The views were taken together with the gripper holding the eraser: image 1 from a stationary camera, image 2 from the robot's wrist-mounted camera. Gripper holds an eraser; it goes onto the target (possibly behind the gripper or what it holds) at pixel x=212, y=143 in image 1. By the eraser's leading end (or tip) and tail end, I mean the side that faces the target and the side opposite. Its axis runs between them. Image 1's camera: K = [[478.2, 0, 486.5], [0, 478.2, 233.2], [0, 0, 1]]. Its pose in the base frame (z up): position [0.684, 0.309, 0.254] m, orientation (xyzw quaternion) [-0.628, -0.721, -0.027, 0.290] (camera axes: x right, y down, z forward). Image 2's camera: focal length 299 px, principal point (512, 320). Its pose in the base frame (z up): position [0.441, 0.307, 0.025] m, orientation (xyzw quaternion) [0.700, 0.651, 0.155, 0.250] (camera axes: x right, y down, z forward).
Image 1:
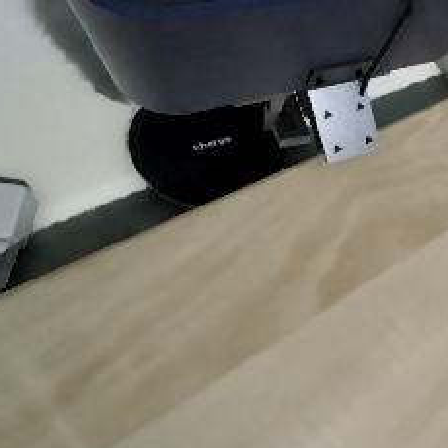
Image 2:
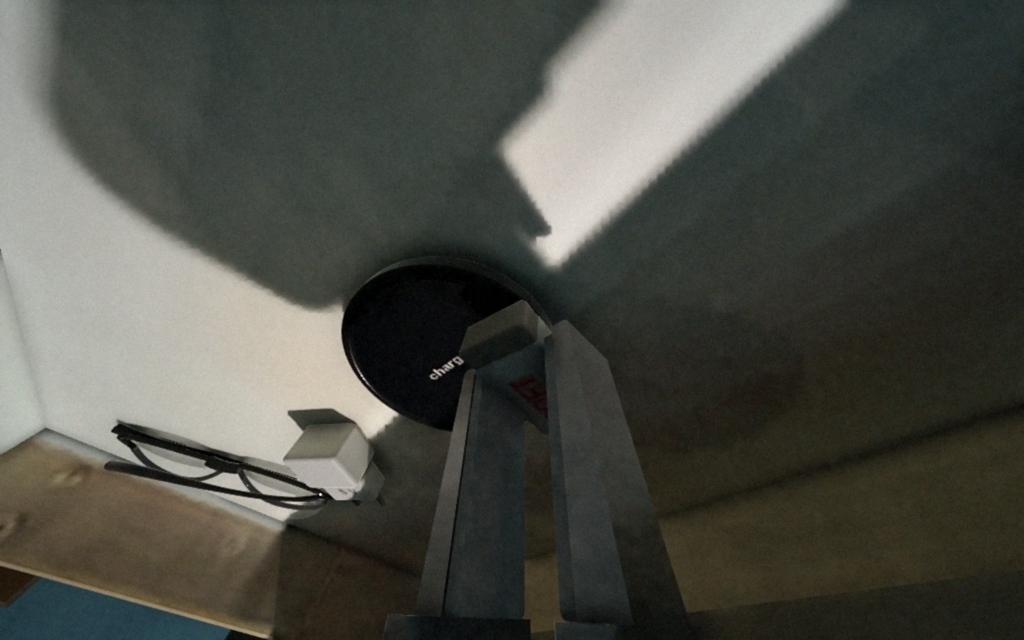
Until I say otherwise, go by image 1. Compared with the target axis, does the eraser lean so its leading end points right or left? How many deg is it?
0°
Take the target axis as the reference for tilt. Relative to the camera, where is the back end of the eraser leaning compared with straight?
Toward the camera
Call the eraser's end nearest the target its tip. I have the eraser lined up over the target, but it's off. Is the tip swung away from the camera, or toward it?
Away from the camera.
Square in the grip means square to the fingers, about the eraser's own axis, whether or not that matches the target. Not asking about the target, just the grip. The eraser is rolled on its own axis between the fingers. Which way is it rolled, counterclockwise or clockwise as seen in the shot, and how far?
Clockwise, 3°
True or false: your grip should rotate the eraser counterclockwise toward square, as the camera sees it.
True
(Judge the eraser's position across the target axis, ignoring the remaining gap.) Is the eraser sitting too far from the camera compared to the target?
Yes
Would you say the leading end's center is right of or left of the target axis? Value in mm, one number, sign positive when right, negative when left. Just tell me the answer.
40
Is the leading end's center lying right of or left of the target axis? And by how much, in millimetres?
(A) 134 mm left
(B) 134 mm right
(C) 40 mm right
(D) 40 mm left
C
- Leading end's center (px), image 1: (282, 118)
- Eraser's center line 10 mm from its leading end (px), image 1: (284, 111)
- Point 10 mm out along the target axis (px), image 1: (211, 136)
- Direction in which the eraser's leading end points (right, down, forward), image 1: [-0.45, 0.28, 0.85]
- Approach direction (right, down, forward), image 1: [-0.45, 0.33, 0.83]
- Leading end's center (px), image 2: (534, 359)
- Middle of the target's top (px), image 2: (448, 366)
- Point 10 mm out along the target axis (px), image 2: (441, 384)
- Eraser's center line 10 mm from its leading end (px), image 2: (533, 385)
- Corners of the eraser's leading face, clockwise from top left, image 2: (465, 328), (522, 295), (597, 387), (544, 406)
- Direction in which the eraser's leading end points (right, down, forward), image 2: [0.10, -0.59, 0.80]
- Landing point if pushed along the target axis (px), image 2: (537, 321)
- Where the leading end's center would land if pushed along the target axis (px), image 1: (280, 133)
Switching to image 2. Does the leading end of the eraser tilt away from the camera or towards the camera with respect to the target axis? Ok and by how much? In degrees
Towards, 3°
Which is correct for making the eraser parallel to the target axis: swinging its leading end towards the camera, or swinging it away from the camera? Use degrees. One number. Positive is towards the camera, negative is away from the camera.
-3
